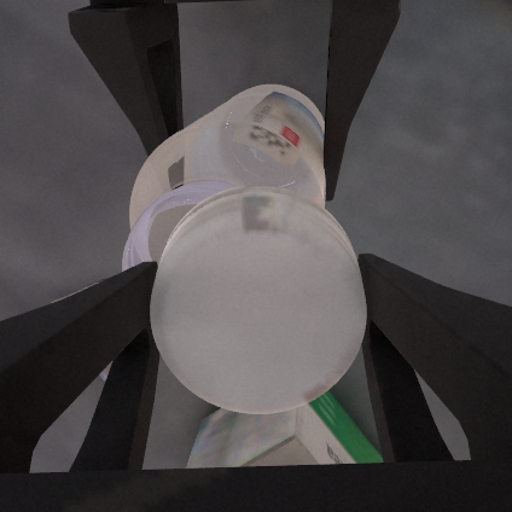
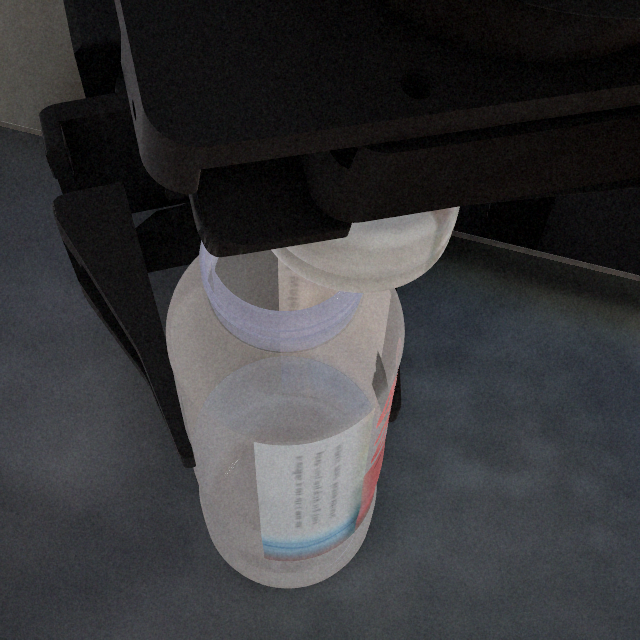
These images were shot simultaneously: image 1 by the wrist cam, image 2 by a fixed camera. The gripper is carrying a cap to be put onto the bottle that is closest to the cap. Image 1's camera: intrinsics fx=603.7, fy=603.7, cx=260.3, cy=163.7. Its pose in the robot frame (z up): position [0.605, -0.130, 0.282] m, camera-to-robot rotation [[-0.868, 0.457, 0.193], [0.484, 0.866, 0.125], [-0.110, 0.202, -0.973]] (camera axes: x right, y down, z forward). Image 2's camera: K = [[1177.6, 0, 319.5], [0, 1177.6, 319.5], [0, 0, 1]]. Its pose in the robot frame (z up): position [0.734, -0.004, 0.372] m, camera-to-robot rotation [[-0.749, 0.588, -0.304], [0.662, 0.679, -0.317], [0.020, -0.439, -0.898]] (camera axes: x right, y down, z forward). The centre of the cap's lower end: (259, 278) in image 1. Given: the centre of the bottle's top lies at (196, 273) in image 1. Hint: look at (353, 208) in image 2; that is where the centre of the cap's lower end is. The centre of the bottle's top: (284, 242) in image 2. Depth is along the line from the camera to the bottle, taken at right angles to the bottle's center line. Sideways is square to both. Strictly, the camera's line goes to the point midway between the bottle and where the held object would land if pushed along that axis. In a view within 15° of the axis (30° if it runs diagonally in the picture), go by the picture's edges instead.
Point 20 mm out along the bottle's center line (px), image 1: (173, 312)
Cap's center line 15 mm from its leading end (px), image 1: (258, 308)
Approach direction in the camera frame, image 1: [0.11, -0.20, 0.97]
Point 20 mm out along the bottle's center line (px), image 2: (284, 191)
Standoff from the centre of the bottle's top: 6 mm
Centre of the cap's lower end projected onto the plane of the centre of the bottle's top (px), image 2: (352, 222)
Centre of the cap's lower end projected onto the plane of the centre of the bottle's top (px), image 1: (262, 268)
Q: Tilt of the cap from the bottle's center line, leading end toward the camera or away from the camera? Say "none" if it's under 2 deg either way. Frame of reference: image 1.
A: Away
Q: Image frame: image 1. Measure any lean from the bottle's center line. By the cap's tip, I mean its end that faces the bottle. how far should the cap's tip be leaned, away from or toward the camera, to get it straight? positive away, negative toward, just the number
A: -3°
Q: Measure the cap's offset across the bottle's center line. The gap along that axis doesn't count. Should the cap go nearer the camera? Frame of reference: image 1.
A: No
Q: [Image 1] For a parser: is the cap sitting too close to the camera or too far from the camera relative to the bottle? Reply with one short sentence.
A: It is too close to the camera.
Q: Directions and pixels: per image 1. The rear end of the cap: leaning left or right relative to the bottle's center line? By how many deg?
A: 5 deg right
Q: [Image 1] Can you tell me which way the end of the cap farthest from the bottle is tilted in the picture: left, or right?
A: Right
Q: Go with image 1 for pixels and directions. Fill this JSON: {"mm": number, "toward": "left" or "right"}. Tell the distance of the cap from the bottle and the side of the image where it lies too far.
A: {"mm": 13, "toward": "right"}
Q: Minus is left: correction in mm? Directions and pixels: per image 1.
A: -13 mm
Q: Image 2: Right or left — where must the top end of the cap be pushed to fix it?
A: It must be pushed to the left.
